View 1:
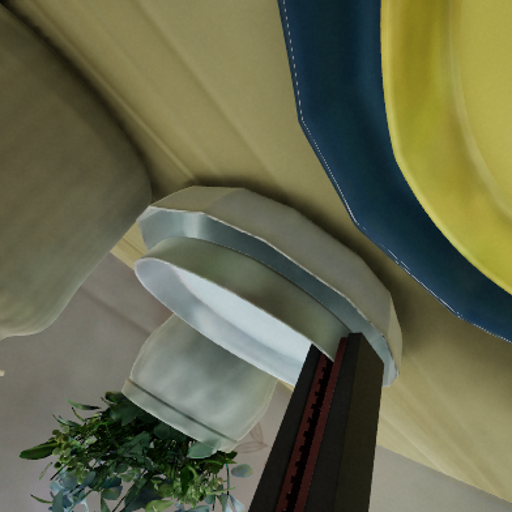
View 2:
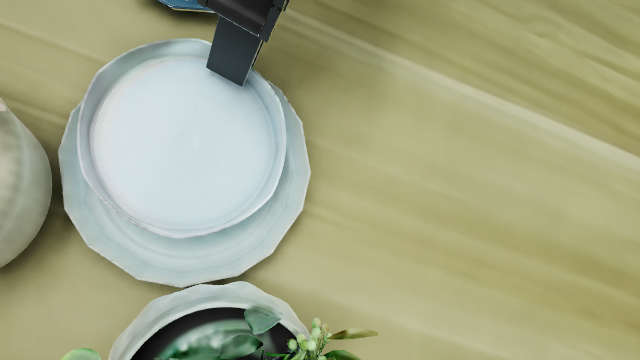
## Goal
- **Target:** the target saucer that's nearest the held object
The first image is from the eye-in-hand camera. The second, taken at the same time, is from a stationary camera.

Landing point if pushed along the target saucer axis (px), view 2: [186, 142]
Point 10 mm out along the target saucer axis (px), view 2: [191, 159]

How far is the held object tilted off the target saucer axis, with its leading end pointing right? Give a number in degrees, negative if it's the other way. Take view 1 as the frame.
-1

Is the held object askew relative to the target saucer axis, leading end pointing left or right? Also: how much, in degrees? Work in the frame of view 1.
Left, 1 deg

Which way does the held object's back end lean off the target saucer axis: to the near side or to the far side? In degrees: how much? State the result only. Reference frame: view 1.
0 deg
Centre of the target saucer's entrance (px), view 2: [191, 162]
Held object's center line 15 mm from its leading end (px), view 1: [248, 339]
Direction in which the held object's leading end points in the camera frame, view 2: [-0.26, 0.15, 0.95]
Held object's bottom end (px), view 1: [266, 312]
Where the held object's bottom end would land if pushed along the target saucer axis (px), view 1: [267, 309]

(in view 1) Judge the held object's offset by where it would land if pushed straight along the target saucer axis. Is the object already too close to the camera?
Yes

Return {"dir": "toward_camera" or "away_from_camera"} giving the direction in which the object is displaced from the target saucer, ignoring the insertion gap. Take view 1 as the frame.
{"dir": "toward_camera"}
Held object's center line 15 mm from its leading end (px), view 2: [186, 135]
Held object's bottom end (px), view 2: [186, 141]
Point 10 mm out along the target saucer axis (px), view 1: [254, 333]
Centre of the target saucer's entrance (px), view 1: [264, 316]
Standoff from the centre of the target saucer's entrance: 2 mm

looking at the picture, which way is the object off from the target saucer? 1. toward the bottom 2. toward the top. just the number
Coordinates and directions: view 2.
2
